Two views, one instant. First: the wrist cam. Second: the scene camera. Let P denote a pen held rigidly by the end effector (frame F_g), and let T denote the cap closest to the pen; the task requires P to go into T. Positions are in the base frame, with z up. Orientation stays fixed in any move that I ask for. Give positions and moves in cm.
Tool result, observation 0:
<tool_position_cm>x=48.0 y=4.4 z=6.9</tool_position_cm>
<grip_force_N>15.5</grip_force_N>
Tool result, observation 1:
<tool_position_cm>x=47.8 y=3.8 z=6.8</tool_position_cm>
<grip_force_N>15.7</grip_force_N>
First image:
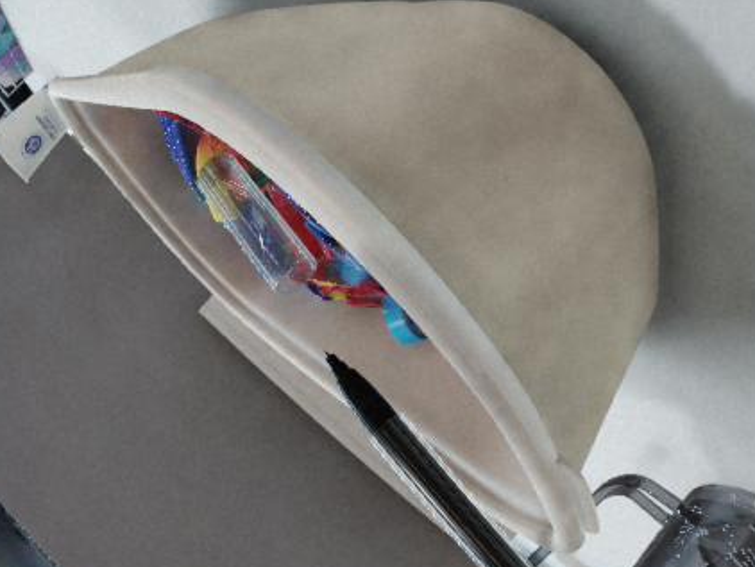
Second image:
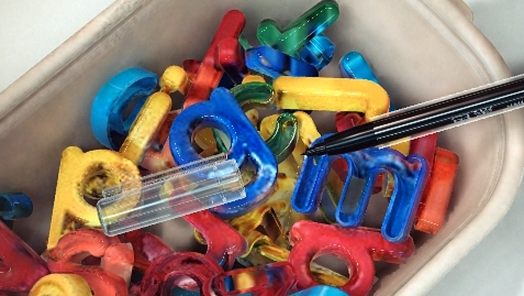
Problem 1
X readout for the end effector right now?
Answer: 47.8
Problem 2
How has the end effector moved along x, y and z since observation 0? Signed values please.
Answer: x=-0.2 y=-0.6 z=-0.1
